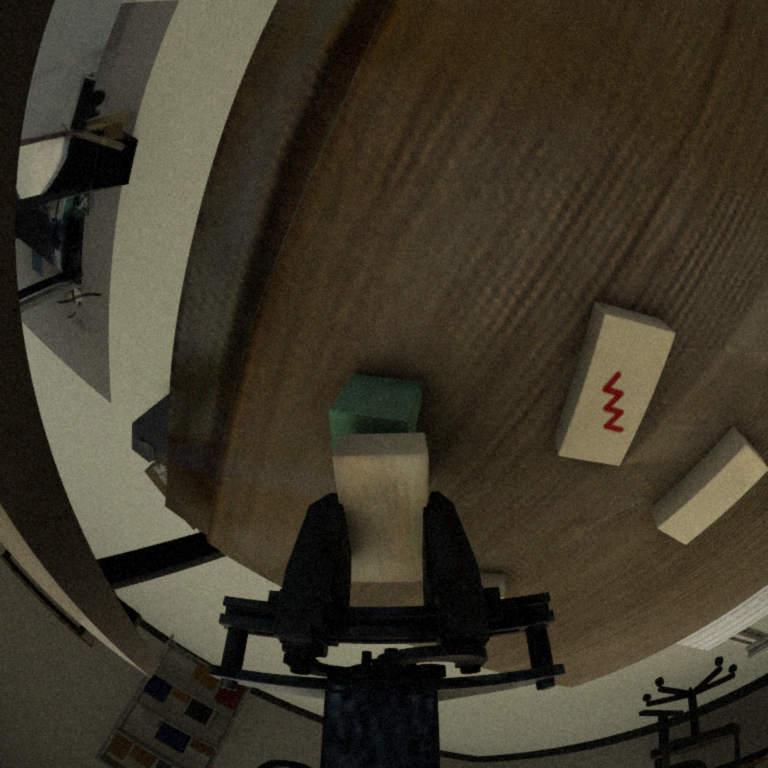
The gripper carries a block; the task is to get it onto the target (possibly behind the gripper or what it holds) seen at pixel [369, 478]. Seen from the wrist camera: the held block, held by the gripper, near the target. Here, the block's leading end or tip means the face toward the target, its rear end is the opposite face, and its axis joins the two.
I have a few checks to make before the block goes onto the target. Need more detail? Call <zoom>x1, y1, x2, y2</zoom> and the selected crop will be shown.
<zoom>310, 360, 550, 600</zoom>
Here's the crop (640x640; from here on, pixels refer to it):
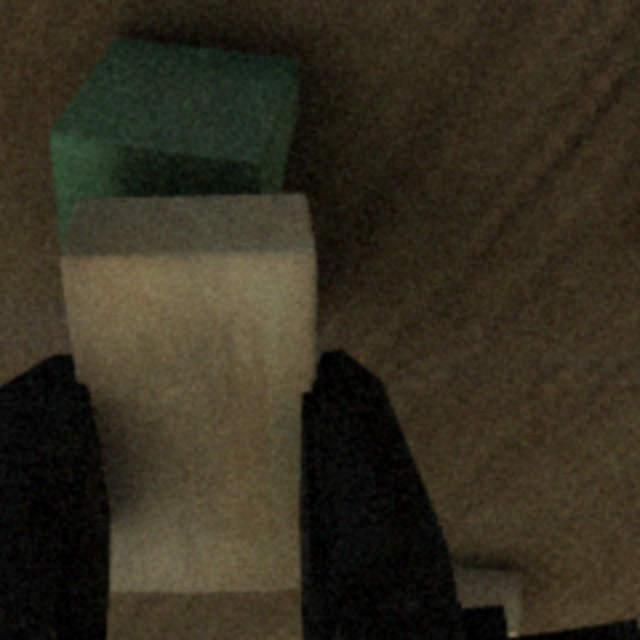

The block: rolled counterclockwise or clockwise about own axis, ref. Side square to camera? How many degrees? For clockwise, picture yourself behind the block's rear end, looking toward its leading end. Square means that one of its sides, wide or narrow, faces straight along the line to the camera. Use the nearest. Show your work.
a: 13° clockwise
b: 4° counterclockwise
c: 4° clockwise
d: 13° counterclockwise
Across its leading end, its midline runs from (97, 381) to (310, 376)
Square to the camera, that would run from (97, 376) to (310, 381)
So it's rolled about 4° counterclockwise
Answer: b

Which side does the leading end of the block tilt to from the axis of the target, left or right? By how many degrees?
11° left

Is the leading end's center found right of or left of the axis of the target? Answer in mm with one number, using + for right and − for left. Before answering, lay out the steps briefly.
Leading end at (203, 380), target at (158, 314)
Gap along the axis ≈ 11.0 mm
Pushed straight on, it lands at (222, 328)
Its miss has a component of 64.2 px right
Scale that way ≈ 6.66 px/mm
Offset = 64.2 / 6.66 = 9.6 mm
Answer: +9.6

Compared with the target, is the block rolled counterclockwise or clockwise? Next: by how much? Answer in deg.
4° counterclockwise

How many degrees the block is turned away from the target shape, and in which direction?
4° counterclockwise

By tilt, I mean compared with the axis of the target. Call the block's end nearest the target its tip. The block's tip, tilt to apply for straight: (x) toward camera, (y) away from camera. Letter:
x

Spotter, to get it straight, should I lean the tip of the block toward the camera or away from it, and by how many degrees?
Toward the camera, 12°
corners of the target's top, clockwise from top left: (44, 131), (265, 163), (252, 459), (79, 424)
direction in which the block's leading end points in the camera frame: [0.02, -0.35, 0.94]
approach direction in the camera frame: [0.26, -0.47, 0.84]
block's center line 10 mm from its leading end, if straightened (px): (184, 431)
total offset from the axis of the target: 9.9 mm
